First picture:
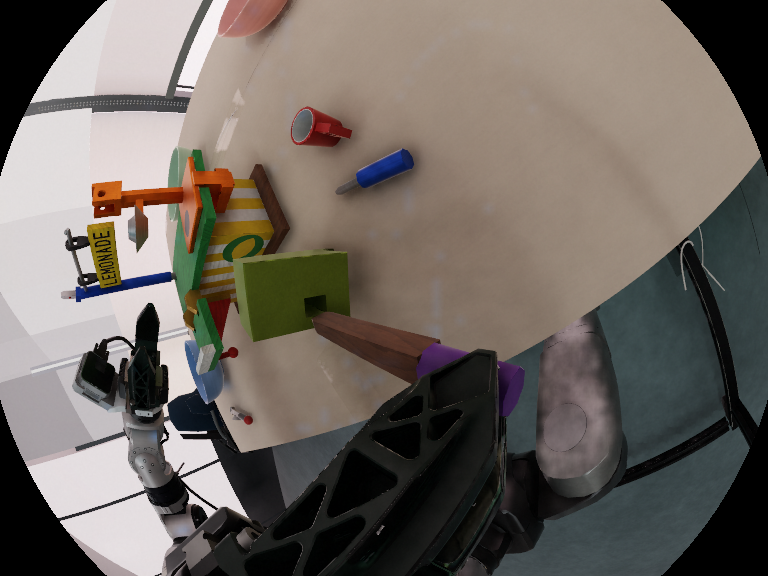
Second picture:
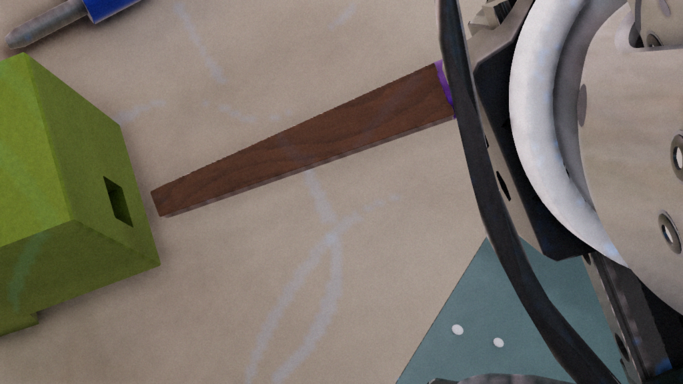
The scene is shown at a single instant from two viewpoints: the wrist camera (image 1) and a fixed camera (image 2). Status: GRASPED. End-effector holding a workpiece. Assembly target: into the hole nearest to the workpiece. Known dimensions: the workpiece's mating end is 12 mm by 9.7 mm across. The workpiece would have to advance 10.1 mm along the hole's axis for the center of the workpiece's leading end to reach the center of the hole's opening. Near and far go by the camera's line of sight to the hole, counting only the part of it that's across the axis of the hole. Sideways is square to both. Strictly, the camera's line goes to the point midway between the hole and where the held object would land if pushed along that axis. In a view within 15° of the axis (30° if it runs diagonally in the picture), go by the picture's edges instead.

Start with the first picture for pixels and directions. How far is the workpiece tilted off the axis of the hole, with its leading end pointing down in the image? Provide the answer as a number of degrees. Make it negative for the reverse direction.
3

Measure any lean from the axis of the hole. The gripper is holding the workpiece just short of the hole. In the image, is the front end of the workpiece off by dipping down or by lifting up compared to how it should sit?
down

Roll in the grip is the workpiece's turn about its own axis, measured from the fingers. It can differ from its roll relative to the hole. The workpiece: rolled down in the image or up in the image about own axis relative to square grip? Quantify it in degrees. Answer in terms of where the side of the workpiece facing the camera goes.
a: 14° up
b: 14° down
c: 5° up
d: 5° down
a

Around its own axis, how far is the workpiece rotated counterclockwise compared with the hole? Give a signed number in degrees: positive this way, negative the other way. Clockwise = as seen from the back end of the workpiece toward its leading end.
12

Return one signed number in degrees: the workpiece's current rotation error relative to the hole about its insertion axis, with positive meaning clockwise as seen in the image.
-12

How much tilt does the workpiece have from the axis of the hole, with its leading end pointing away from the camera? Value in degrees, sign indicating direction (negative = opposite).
-1
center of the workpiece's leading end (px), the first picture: [320, 320]
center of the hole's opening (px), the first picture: [315, 306]
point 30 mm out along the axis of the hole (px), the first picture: [343, 319]
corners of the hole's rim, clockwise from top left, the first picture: [303, 298], [325, 294], [327, 313], [305, 317]
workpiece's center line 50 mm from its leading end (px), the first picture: [383, 346]
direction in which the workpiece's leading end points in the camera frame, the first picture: [-0.66, -0.11, 0.74]
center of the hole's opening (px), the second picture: [118, 202]
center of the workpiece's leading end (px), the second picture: [158, 205]
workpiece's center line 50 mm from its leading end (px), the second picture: [350, 128]
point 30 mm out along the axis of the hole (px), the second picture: [231, 159]
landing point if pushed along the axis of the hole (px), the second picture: [120, 219]
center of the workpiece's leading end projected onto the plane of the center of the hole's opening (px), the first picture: [312, 316]

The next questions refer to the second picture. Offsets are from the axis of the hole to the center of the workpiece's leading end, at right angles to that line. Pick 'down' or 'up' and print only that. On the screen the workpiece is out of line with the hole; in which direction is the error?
down

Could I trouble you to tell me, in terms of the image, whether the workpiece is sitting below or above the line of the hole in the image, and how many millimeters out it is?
Below, 4 mm
